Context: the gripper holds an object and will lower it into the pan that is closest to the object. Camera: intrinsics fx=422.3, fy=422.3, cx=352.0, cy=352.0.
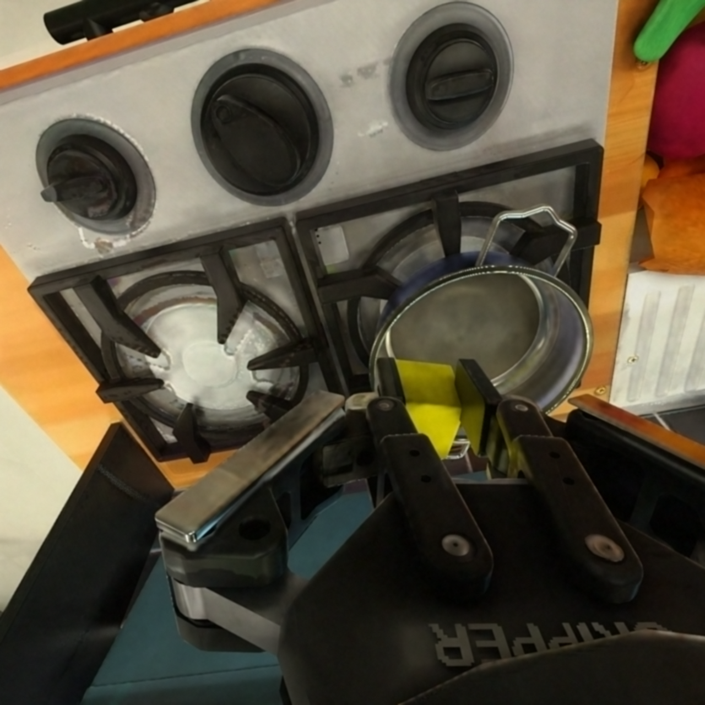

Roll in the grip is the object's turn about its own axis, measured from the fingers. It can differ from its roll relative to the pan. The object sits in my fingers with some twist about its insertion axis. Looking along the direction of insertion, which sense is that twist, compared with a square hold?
Clockwise
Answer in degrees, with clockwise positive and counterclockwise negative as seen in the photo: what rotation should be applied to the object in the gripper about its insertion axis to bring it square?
-7°
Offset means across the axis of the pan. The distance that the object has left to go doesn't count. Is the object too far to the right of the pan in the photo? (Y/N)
N
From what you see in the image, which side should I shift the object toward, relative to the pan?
The right
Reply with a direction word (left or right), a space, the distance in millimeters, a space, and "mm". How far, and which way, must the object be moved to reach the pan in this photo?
right 31.1 mm
